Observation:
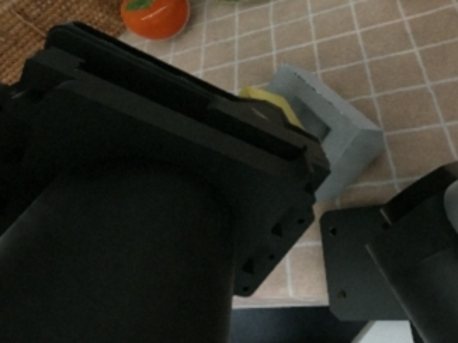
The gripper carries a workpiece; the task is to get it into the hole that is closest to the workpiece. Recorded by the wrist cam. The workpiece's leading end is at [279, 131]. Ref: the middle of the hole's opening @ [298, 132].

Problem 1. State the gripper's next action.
Tilt the workpiece's rear end 10° toward the bottom of the picture and 11° to the near side, pivoting on its leading end. Twist it 3° counterclockwise, as seen from its rear end. Shift the workpiece 0.006 m to the near side. Then push it straight in.

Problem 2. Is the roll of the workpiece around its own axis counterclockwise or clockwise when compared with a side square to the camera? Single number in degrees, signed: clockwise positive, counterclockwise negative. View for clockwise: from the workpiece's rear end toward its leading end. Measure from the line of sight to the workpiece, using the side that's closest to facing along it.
31
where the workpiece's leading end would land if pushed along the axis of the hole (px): [291, 131]
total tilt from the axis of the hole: 15°
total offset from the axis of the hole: 0.006 m
